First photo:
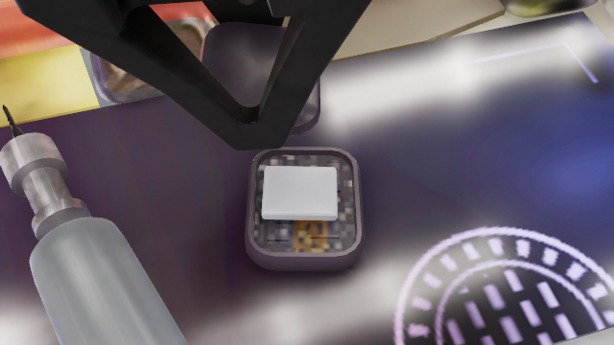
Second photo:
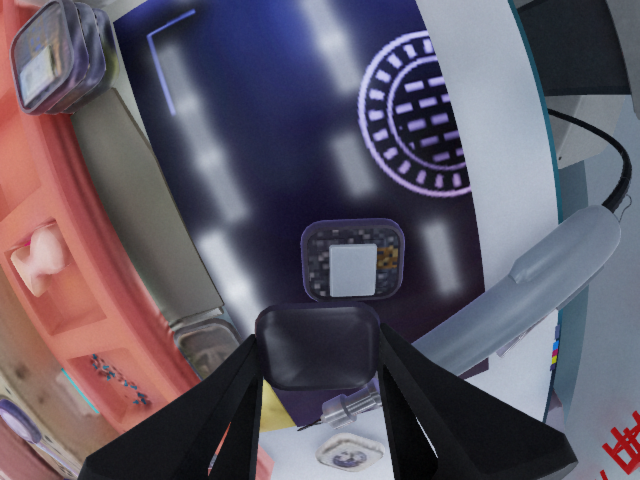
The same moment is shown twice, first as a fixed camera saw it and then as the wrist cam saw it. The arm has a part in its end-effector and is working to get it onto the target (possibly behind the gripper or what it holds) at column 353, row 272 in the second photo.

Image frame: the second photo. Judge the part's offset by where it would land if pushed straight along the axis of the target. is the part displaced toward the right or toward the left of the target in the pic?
toward the left

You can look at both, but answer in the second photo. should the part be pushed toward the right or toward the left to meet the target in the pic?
toward the right

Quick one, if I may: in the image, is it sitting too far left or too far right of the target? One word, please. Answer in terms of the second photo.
left

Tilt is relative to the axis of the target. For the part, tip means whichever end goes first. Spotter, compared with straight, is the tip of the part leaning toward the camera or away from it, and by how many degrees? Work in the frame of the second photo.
Away from the camera, 6°

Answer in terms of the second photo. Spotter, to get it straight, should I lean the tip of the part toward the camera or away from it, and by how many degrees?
Toward the camera, 6°

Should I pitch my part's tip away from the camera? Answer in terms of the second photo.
No.

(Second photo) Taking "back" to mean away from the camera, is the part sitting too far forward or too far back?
too far back

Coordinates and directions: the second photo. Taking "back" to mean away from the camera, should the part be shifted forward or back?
forward

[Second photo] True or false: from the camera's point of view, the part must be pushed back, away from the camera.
False
